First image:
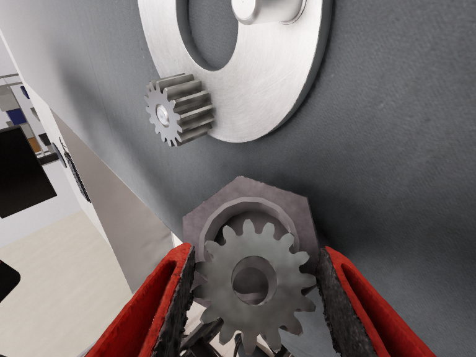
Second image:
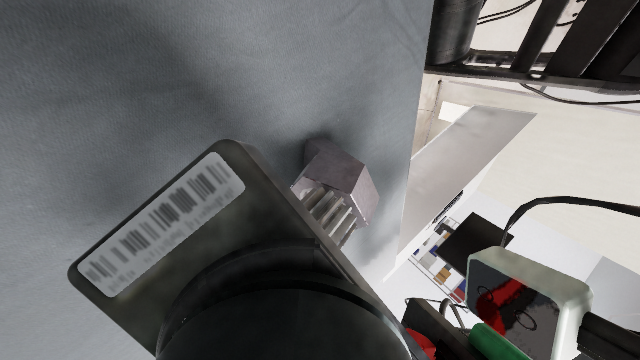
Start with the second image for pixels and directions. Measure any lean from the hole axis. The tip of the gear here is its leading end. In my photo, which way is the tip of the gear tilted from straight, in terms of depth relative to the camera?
Away from the camera

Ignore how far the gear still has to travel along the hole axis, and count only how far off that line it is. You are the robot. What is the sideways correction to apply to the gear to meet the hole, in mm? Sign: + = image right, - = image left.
-5 mm

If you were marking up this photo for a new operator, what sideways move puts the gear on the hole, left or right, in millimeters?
Left, 5 mm

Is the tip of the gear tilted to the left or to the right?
The tip is tilted to the right.

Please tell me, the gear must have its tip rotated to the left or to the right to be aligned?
To the left.

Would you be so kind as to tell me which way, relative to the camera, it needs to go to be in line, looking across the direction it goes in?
Away from the camera

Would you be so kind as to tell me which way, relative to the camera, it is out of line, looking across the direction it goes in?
Toward the camera
